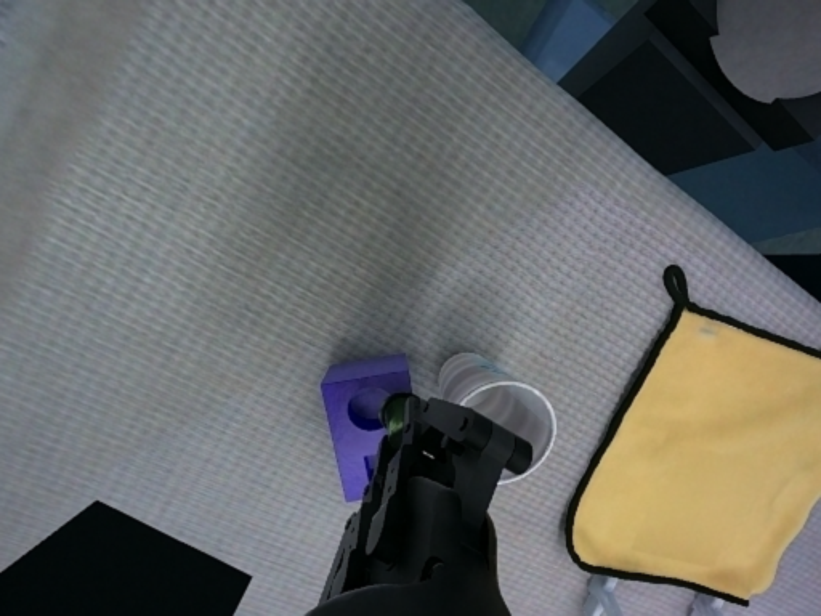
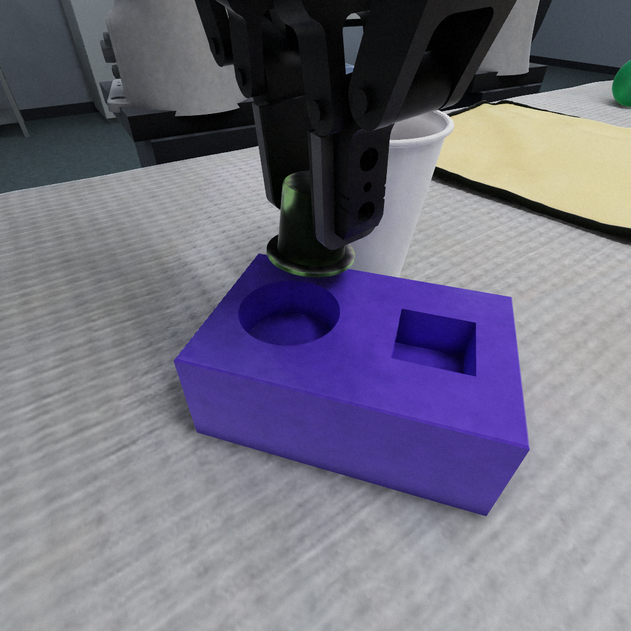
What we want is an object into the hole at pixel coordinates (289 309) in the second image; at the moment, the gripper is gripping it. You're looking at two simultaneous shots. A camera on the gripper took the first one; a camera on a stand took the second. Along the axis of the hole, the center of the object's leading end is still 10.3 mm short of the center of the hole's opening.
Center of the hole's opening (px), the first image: (371, 409)
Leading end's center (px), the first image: (402, 411)
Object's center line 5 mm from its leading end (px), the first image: (402, 415)
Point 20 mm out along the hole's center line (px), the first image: (370, 424)
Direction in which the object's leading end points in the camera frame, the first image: [-0.14, -0.24, 0.96]
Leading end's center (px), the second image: (310, 253)
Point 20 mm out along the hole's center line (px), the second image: (287, 263)
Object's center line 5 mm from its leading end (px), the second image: (311, 242)
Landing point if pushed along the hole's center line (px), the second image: (310, 275)
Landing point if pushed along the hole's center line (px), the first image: (401, 404)
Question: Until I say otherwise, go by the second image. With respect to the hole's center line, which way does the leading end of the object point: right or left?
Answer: Left
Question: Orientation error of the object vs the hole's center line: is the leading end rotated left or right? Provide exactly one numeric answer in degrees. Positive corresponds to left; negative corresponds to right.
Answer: 5
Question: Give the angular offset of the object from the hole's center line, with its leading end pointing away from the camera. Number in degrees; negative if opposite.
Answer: -1
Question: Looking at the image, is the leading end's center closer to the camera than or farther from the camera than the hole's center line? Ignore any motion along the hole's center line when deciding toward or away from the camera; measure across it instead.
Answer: Farther
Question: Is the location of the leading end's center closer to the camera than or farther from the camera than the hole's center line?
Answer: Farther
